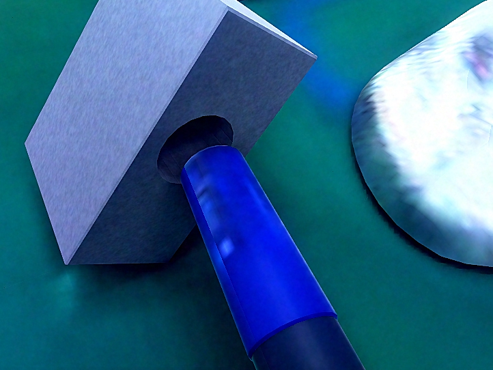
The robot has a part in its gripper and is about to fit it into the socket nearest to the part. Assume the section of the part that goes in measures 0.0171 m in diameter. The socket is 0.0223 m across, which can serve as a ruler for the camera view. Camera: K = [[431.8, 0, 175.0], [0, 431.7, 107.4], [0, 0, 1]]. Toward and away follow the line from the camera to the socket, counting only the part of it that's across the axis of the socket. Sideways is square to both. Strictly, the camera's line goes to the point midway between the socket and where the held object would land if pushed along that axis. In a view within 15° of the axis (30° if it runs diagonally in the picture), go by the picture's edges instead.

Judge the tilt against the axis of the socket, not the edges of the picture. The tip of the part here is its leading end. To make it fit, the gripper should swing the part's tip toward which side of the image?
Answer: Left
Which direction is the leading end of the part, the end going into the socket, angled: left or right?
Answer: right
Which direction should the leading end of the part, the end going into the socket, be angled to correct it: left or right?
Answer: left
